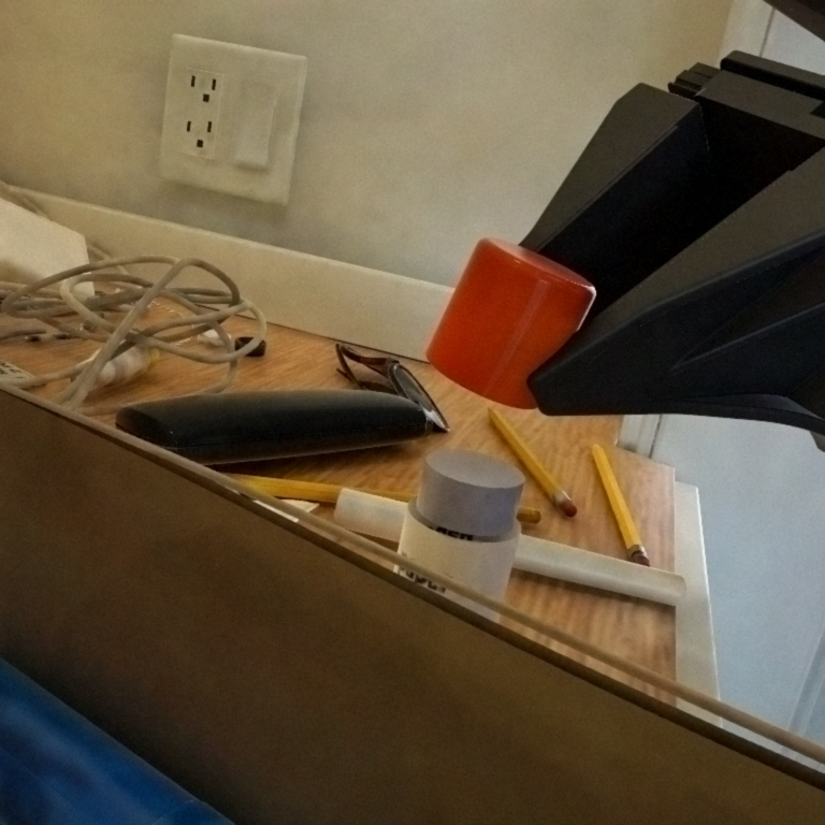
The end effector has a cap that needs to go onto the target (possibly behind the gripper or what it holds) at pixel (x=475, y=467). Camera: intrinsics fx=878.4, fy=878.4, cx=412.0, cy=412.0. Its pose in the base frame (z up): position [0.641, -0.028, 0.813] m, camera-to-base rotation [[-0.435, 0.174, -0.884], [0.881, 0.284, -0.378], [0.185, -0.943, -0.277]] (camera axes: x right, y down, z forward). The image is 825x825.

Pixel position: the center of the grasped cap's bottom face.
[482, 378]
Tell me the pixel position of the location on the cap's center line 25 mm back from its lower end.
[533, 272]
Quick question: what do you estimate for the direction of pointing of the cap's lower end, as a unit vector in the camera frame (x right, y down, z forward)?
[-0.39, 0.86, 0.31]
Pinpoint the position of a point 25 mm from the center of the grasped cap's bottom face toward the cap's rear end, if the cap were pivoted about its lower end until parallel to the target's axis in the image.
[507, 263]
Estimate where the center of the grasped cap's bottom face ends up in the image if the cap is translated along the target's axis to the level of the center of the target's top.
[464, 459]
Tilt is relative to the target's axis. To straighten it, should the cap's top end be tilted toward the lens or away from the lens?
Away from the lens, 1.7 degrees.
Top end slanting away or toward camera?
toward
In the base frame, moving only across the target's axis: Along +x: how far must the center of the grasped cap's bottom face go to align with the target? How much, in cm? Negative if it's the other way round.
0.3
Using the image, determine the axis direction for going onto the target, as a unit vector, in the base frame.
[0.00, 0.00, -1.00]
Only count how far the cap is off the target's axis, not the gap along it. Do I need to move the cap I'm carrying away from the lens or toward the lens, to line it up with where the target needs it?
I need to move it toward the lens.
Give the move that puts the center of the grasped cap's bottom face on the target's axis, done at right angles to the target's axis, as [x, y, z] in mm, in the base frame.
[2.6, 3.6, 0.0]
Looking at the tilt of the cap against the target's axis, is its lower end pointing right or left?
Left
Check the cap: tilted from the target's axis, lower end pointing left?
Yes
